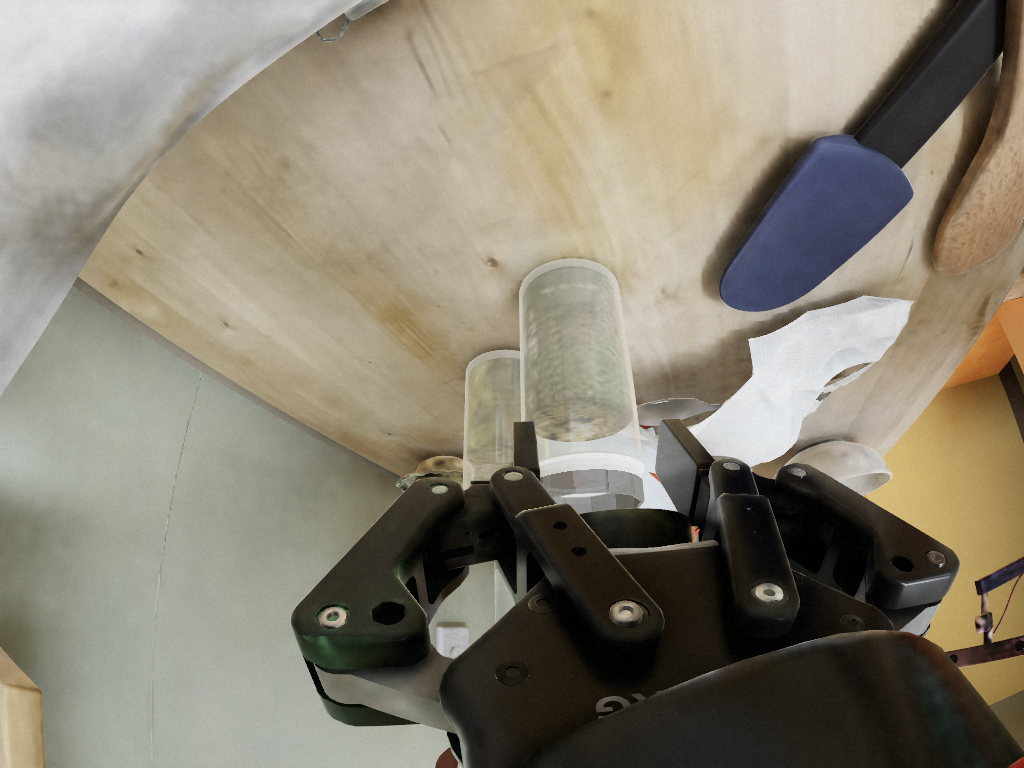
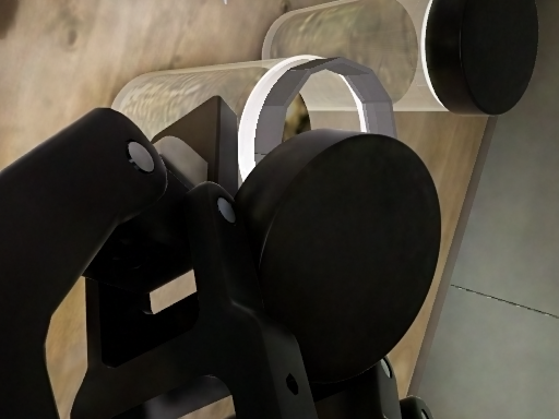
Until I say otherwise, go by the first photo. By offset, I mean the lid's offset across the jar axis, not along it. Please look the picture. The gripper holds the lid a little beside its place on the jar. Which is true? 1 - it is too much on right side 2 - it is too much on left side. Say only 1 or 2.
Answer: 1

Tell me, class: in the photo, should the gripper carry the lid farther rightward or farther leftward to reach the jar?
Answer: It should carry it farther leftward.

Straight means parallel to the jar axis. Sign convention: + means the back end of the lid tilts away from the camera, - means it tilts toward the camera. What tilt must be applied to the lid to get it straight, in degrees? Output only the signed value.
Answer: +3

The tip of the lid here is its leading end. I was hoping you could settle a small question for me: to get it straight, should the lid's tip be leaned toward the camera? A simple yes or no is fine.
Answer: Yes

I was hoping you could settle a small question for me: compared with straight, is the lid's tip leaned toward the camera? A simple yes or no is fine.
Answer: No

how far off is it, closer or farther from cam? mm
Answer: closer, 28 mm
